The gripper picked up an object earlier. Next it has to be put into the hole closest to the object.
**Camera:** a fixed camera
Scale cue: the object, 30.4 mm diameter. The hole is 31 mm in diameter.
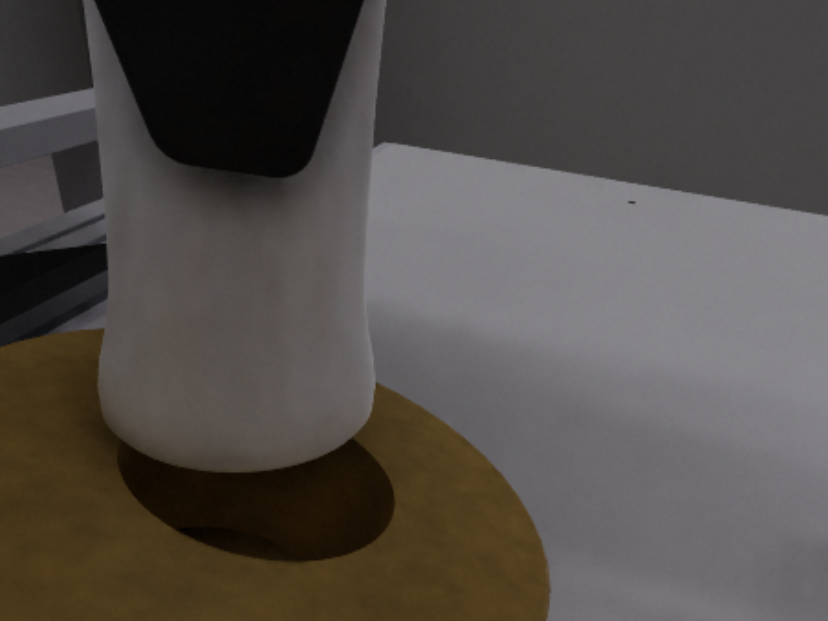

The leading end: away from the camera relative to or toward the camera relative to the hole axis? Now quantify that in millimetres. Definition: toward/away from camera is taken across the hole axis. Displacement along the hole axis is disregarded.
away, 6.2 mm

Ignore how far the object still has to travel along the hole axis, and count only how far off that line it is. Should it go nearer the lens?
Yes

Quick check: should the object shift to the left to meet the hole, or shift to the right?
It should shift to the right.

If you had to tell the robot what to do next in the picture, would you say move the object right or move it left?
I'd say move it right.

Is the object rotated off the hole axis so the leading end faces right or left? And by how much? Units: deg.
right, 14 deg

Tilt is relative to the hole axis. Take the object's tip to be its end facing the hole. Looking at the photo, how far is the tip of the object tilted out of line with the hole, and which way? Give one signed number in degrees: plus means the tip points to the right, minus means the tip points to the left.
14°

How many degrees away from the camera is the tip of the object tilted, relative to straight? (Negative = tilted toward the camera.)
3°

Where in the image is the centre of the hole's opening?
[266, 467]

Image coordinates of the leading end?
[244, 404]

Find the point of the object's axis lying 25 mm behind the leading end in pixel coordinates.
[242, 191]

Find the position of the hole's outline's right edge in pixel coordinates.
[394, 499]

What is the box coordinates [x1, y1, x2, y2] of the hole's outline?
[117, 396, 393, 561]

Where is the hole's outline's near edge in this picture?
[243, 556]

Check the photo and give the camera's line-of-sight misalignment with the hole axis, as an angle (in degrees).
57 deg

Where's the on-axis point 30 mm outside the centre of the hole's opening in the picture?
[344, 217]

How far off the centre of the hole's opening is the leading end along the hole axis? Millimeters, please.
3.7 mm

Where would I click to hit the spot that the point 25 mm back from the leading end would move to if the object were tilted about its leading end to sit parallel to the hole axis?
[302, 202]

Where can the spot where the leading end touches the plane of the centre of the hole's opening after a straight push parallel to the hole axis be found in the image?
[236, 430]

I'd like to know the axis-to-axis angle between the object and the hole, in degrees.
14 deg
